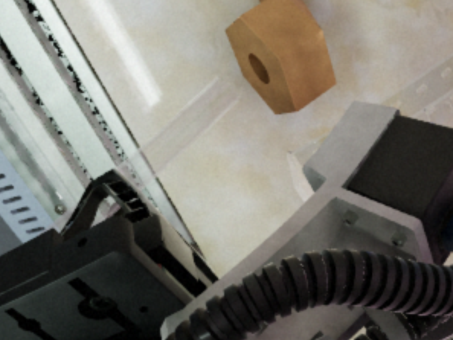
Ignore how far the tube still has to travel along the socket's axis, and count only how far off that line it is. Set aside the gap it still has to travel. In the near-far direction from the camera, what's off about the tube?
It's too far from the camera.
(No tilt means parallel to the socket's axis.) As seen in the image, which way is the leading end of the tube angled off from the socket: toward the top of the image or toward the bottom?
top
